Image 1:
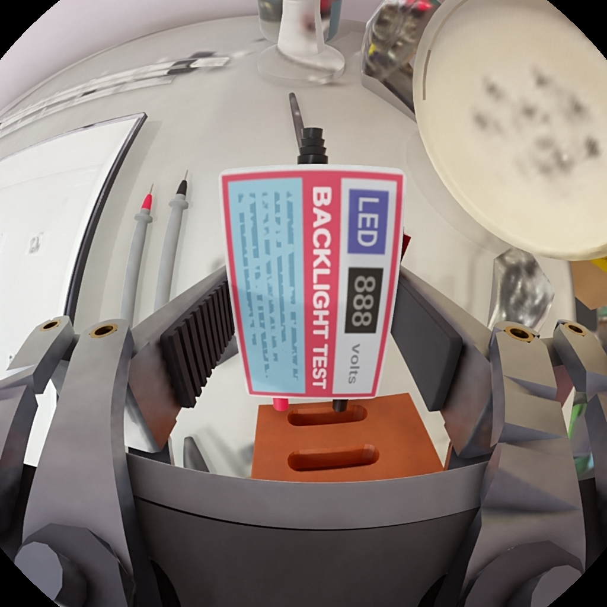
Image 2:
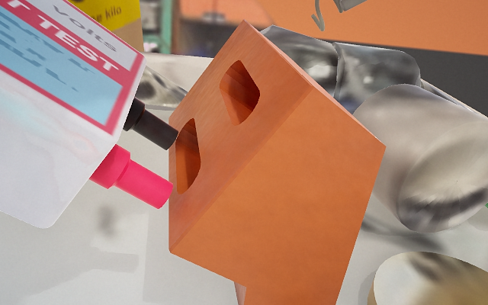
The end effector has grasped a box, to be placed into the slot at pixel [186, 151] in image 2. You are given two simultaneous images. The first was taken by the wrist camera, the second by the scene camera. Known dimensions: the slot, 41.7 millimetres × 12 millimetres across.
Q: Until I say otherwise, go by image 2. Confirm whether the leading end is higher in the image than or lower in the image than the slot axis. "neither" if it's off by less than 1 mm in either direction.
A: lower
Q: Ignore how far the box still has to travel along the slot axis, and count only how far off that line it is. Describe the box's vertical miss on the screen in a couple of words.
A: Too far down
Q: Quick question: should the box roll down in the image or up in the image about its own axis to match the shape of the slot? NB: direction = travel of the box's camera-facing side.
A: up
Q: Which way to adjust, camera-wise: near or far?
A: Far.
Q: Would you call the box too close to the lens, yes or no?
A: Yes
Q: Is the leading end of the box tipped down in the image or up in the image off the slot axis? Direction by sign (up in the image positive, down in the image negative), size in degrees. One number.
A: -1
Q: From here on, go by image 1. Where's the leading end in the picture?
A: (310, 406)
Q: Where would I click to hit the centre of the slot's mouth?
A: (327, 415)
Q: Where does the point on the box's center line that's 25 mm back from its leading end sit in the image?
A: (310, 369)
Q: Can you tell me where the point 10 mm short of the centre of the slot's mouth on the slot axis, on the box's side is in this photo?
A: (328, 402)
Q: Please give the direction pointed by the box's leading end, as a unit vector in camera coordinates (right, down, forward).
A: [0.01, 0.90, 0.44]
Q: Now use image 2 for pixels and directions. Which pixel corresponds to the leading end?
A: (168, 165)
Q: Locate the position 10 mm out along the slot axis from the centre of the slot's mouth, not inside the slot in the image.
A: (160, 136)
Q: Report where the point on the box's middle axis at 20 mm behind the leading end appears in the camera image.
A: (109, 129)
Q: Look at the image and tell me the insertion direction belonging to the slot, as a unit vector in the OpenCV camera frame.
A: [0.76, 0.49, 0.42]
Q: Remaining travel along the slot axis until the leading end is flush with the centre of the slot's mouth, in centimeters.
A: 0.49 cm
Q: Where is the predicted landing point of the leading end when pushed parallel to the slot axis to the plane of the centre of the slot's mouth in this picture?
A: (181, 172)
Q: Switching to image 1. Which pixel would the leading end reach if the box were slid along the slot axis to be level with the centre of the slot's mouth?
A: (310, 412)
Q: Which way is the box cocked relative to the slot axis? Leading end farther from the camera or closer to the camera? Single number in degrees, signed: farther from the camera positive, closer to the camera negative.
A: 1
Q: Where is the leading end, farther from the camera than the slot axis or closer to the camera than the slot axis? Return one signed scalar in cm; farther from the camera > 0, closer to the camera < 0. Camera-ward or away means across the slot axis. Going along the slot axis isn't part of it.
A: 0.23
